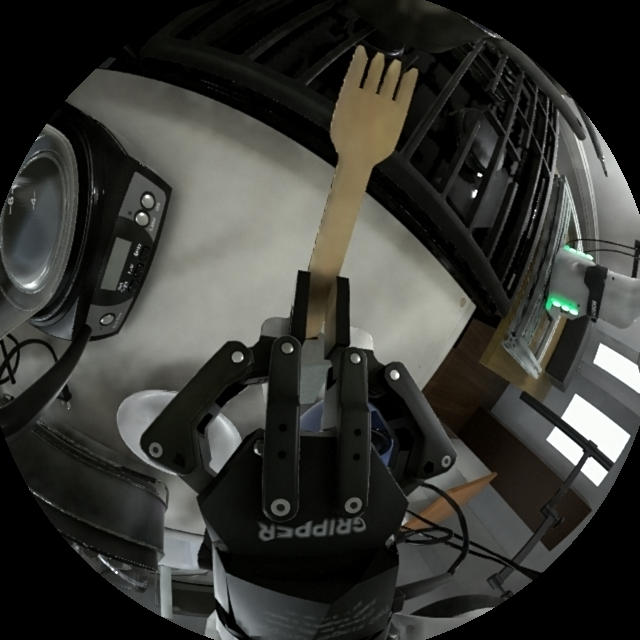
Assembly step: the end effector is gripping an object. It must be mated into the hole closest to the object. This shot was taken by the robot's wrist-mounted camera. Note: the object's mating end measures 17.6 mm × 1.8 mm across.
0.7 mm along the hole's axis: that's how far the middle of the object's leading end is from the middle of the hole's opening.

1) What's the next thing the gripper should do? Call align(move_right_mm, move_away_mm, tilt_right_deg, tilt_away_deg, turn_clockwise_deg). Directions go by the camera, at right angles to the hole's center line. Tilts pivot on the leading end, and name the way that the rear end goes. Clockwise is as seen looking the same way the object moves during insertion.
align(0.0, -0.2, 1, 1, -3)
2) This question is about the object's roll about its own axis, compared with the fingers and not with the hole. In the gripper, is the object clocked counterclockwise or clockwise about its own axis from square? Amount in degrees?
counterclockwise, 9°
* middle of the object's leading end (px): (305, 337)
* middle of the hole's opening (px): (305, 338)
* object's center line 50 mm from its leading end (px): (323, 275)
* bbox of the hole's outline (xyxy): [291, 336, 318, 339]
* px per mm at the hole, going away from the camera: 1.1
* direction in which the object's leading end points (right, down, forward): [-0.23, 0.69, 0.68]
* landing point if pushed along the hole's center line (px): (305, 338)
